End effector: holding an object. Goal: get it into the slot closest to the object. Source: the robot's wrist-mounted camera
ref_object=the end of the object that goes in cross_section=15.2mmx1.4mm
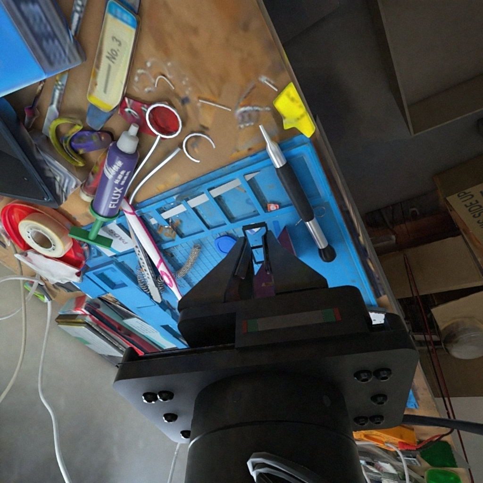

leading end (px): [265, 262]
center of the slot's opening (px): [274, 283]
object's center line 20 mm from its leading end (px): [258, 240]
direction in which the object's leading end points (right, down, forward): [0.25, 0.76, 0.59]
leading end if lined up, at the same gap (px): [266, 266]
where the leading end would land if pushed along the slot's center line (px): [273, 279]
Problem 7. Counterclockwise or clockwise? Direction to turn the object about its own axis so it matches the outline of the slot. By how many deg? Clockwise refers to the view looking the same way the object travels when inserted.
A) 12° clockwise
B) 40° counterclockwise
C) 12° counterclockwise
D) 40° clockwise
A
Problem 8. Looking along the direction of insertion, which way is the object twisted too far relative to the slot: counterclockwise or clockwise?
counterclockwise
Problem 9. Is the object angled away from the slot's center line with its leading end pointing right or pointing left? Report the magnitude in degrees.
7° left
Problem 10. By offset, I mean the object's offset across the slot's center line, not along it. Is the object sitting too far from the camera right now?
Yes
